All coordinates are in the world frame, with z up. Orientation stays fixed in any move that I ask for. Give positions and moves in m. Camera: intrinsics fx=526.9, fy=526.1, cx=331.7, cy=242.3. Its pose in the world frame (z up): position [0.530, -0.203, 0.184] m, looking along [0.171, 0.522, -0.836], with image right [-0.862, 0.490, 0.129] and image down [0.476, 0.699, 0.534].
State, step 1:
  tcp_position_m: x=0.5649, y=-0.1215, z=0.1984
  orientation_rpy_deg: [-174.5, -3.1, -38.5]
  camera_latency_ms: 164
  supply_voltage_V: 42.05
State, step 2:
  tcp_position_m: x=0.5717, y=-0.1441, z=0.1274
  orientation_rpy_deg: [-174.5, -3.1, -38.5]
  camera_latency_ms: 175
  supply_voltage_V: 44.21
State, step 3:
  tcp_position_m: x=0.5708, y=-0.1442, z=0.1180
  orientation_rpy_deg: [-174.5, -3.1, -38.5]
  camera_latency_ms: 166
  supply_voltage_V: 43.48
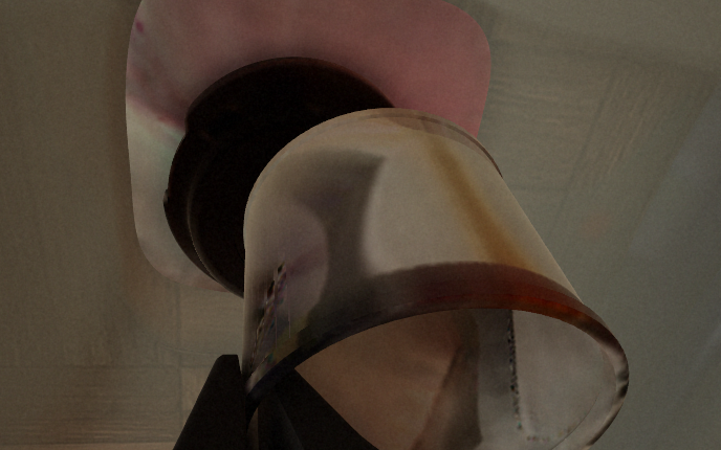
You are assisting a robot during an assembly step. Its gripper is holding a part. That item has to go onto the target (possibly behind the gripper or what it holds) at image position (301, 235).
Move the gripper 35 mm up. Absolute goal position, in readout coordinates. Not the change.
x=0.5708, y=-0.1442, z=0.1530

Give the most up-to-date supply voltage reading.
43.48 V

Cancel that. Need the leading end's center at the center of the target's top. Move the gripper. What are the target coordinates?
x=0.5930, y=-0.1381, z=0.0920
